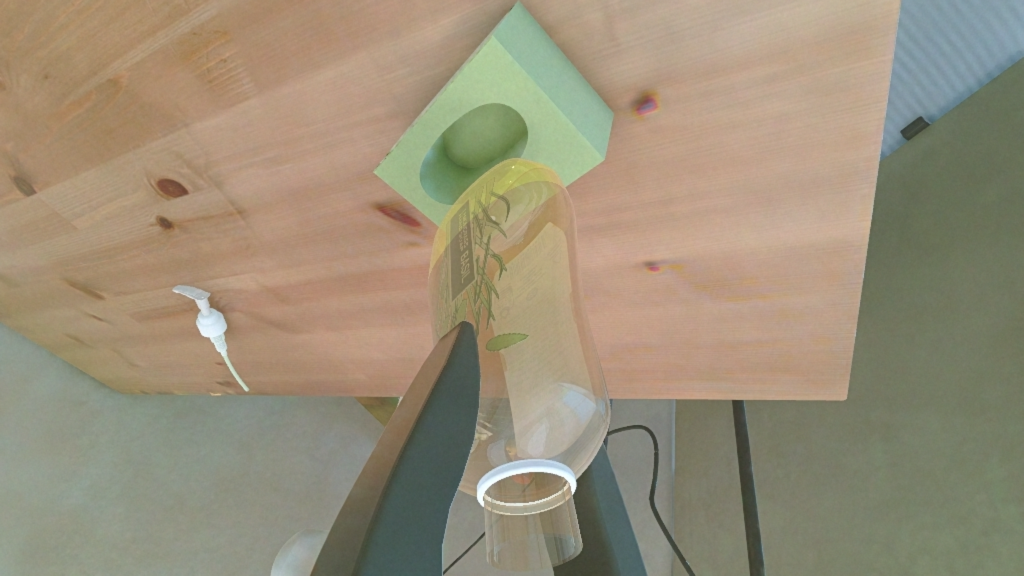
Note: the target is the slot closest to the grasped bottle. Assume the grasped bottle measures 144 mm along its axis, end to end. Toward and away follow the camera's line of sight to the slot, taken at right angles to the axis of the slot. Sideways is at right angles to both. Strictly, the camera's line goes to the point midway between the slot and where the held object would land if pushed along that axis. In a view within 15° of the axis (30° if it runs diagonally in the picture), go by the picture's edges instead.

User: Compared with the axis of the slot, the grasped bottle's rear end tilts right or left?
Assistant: right
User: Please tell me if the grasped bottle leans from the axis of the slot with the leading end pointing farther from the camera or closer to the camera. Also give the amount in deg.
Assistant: 15° farther
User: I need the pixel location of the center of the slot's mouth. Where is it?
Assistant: (469, 159)
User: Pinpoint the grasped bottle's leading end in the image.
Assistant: (492, 215)
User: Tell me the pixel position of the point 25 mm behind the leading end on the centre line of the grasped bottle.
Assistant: (495, 246)
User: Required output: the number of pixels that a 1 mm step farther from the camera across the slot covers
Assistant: 1.5
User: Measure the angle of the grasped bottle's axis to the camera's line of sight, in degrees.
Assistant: 31
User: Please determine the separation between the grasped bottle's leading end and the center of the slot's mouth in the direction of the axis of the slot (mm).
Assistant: 40.4
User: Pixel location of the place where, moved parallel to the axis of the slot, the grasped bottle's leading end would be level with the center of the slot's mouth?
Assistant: (512, 168)
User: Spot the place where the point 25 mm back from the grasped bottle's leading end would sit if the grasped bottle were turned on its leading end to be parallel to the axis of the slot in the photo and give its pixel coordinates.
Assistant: (476, 251)
